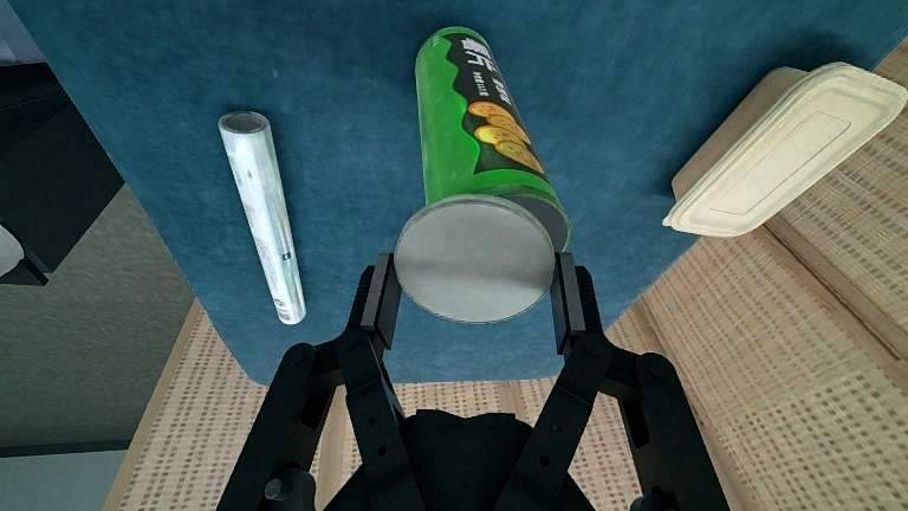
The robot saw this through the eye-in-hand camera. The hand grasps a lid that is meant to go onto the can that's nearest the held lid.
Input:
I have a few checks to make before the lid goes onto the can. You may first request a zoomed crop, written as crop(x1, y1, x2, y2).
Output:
crop(300, 80, 640, 420)
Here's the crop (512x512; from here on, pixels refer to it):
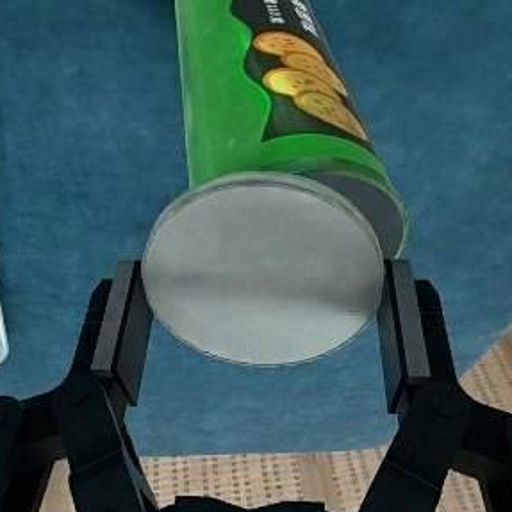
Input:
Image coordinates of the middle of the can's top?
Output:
x=300, y=253
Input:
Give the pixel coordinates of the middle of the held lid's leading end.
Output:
x=261, y=273
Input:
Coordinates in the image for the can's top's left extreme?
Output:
x=197, y=276
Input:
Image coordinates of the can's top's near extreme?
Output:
x=287, y=173
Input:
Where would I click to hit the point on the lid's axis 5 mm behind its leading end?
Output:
x=260, y=284
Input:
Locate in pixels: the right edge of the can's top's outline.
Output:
x=408, y=230
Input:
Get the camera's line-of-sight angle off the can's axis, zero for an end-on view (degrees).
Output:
50.3
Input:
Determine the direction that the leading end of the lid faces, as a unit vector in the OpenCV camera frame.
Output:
[0.08, -0.63, 0.77]
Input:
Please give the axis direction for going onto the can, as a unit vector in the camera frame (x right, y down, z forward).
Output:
[-0.11, -0.76, 0.64]
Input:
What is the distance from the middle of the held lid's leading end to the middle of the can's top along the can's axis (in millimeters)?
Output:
9
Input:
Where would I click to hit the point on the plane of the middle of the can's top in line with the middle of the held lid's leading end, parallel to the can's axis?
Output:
x=257, y=250
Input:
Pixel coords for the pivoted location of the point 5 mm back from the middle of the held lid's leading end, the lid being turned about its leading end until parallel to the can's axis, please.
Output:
x=264, y=286
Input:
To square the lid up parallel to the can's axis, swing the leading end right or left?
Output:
Left
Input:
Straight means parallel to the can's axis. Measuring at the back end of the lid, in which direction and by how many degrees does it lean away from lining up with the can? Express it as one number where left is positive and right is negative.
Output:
+8.4°
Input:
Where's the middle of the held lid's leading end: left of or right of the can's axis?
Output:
Left
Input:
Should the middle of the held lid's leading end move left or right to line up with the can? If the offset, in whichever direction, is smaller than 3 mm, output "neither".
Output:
Right
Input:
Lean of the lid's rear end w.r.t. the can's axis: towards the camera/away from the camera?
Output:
Towards
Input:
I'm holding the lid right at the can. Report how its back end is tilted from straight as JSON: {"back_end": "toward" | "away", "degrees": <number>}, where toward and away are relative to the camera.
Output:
{"back_end": "toward", "degrees": 12.5}
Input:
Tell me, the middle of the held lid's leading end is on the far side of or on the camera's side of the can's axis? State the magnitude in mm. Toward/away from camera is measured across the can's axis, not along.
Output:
6 mm to the camera's side
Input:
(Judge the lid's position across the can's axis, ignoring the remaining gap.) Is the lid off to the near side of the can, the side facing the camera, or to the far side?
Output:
near
